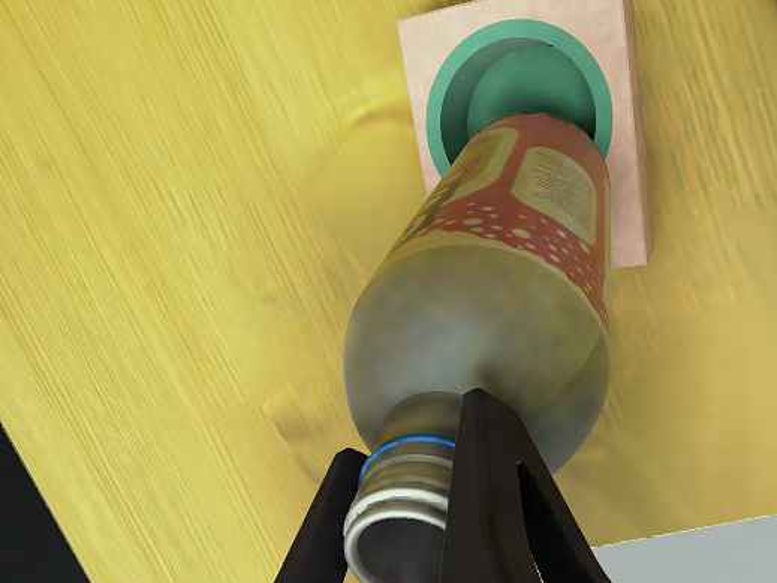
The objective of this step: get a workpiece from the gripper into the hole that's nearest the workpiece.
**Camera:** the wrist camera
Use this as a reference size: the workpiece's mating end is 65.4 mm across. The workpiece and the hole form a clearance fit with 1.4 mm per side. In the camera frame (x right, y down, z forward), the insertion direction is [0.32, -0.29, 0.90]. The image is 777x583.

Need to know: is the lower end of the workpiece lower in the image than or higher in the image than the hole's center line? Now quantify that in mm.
Lower, 27.9 mm
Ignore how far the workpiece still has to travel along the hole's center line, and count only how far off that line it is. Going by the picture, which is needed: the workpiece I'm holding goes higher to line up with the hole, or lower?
higher
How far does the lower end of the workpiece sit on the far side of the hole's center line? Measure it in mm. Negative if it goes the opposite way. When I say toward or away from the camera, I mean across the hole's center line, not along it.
-4.6
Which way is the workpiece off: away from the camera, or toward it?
toward
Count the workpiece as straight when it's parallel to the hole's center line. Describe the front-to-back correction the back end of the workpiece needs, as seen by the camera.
Leaning away from the camera
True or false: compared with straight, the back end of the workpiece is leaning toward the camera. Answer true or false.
true
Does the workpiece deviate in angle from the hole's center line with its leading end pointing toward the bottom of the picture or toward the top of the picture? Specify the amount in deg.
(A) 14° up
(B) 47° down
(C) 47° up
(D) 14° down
A
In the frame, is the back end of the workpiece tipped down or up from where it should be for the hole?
down
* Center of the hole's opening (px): [515, 125]
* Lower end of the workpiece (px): [530, 191]
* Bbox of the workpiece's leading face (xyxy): [454, 111, 610, 263]
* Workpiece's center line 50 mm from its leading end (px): [516, 237]
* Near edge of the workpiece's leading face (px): [609, 175]
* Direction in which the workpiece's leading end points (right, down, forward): [0.17, -0.50, 0.85]
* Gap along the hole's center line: 10.9 mm
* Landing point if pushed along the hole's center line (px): [537, 189]
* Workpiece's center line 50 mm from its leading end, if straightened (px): [494, 206]
